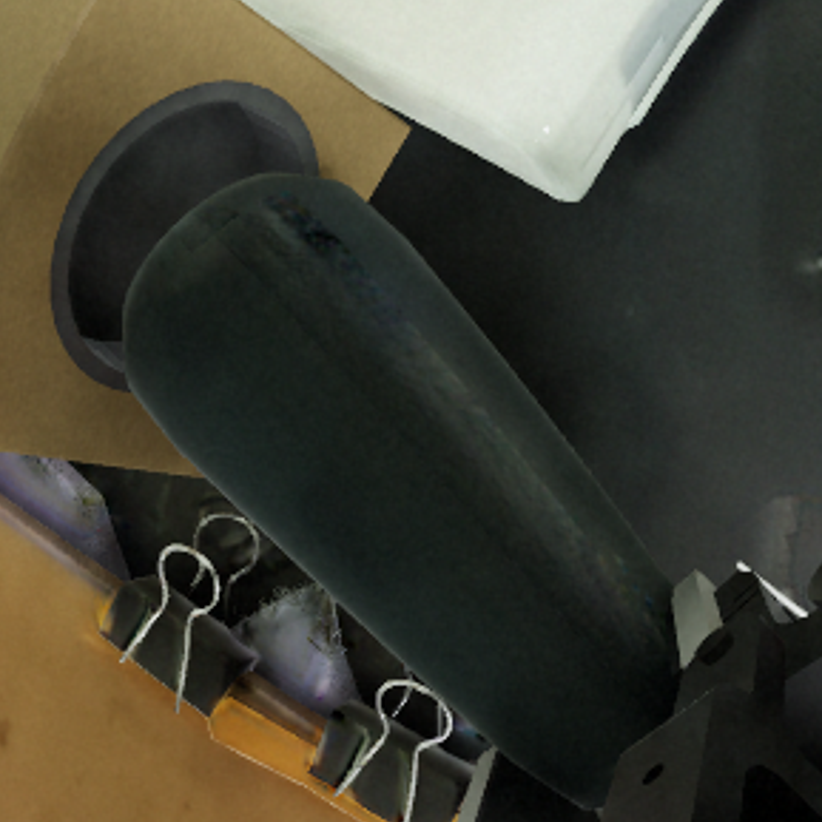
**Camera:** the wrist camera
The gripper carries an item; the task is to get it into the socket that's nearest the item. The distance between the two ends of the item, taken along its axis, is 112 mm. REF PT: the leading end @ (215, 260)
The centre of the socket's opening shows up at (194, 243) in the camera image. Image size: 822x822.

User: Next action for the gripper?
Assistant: Swing the item's back end 13° up in the image and 16° closer to the camera, pivoting on its leading end. Then push it straight in.
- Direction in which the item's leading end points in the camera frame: [-0.69, -0.72, 0.05]
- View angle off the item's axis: 62°
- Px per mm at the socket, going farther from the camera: 3.9
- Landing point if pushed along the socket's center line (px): (193, 245)
